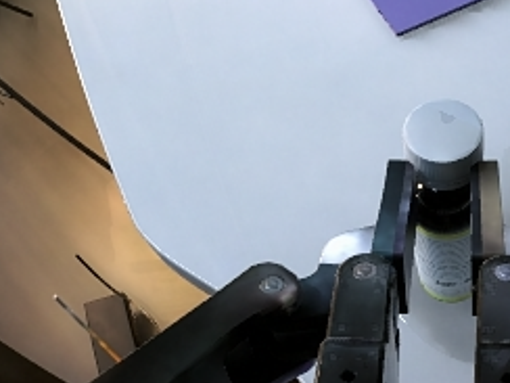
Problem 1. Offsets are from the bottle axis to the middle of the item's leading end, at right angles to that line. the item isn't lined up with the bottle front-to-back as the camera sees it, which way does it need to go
forward, toward the camera
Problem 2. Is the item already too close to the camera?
No
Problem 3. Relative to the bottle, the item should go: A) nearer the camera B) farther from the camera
A
